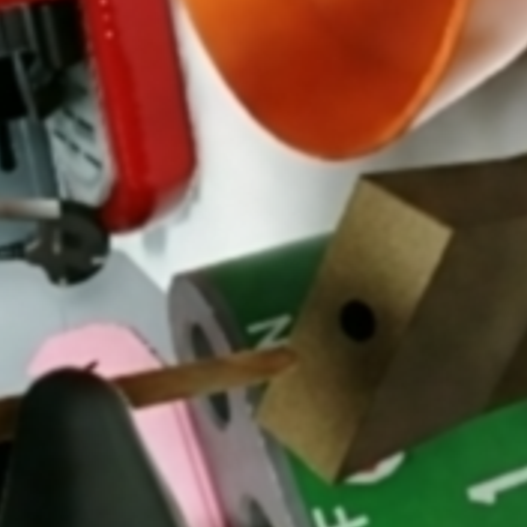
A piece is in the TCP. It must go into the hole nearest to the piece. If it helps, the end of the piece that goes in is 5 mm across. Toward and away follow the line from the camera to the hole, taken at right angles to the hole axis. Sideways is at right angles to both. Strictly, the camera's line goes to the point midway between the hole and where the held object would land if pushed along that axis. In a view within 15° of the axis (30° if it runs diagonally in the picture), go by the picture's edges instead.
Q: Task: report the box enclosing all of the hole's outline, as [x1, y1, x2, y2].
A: [339, 300, 375, 341]
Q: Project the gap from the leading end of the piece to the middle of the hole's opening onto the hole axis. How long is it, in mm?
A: 17.1 mm
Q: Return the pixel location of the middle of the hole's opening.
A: (357, 321)
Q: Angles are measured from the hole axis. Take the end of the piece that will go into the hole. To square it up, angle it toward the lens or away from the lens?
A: Toward the lens
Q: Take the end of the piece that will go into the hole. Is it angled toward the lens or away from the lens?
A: Away from the lens
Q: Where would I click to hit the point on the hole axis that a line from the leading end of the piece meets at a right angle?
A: (298, 338)
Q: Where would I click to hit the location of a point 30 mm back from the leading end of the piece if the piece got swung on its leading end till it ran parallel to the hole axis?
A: (167, 398)
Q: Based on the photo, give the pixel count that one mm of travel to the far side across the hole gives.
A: 4.9
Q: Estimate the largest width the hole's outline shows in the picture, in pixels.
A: 43 px
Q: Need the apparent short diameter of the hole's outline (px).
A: 35 px
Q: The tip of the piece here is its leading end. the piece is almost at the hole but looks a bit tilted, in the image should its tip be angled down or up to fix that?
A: its tip should be angled up.
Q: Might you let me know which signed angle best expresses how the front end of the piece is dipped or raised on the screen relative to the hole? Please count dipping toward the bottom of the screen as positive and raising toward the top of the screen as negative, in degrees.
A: +3°
